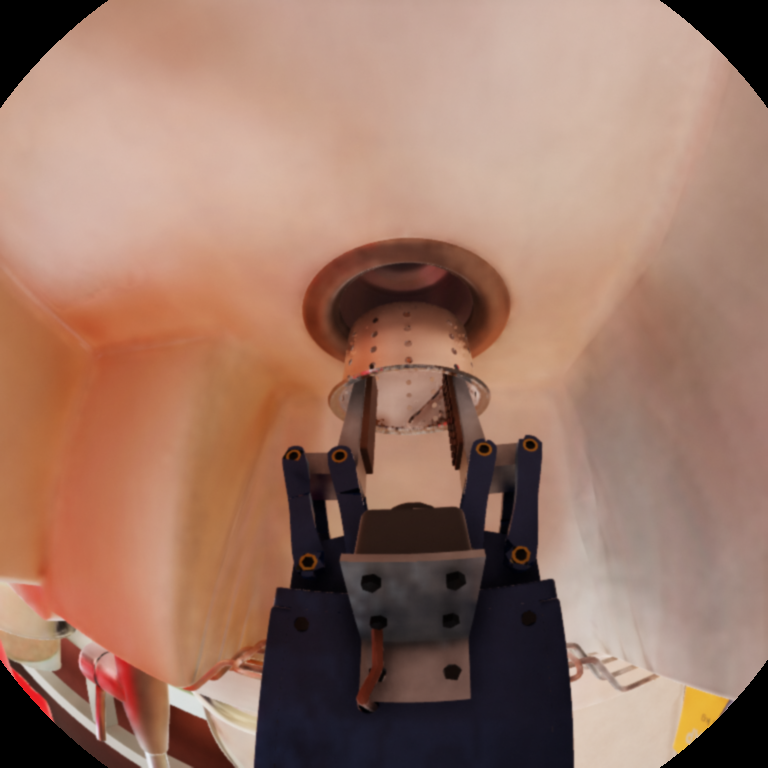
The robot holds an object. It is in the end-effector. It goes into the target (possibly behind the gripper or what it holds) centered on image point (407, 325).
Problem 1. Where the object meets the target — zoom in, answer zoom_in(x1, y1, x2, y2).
zoom_in(240, 210, 520, 490)
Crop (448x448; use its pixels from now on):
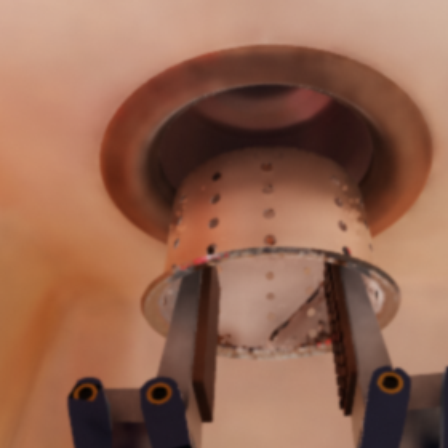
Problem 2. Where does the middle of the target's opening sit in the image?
(267, 185)
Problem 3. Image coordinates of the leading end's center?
(268, 204)
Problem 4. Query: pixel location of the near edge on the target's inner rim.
(262, 83)
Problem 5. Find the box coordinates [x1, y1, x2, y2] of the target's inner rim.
[133, 85, 400, 253]
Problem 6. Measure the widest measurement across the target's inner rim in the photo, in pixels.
267 px
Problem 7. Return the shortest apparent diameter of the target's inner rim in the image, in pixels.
168 px
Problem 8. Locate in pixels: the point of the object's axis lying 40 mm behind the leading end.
(271, 311)
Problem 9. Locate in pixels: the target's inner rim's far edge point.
(270, 253)
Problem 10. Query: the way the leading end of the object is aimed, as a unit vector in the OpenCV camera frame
[0.01, -0.88, 0.47]
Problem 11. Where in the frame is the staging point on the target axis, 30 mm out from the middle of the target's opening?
(270, 262)
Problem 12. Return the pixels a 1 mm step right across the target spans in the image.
3.0
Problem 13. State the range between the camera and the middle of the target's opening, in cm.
17.7 cm
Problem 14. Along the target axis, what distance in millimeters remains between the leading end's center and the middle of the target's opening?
3.8 mm
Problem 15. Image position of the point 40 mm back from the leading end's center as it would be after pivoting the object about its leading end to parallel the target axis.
(271, 311)
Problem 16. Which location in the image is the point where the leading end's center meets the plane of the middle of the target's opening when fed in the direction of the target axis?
(267, 195)
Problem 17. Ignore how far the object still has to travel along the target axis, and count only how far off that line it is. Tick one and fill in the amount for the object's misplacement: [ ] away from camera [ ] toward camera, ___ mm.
Away from camera, 5.8 mm
